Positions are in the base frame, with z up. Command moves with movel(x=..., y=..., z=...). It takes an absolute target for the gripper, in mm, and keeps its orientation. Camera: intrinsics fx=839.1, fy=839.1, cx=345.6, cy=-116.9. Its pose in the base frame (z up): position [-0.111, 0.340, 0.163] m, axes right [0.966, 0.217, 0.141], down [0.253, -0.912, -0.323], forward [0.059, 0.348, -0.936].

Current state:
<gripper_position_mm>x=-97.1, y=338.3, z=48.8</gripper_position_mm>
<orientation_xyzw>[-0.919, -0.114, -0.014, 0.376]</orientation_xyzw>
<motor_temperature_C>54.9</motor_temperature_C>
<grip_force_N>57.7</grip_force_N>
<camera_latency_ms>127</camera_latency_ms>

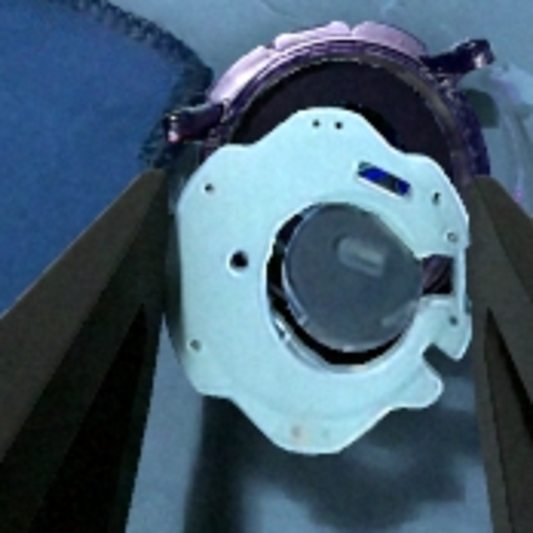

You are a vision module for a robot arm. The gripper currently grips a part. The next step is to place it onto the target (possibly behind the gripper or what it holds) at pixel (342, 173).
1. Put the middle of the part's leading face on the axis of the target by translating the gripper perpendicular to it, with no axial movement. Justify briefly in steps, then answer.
Now at x=-97.1, y=338.3, z=48.8
Move by x=4.8, y=12.8, z=0.0
x: -97.1 + 4.8 = -92.3
y: 338.3 + 12.8 = 351.1
z: 48.8 + 0.0 = 48.8
=> movel(x=-92.3, y=351.1, z=48.8)
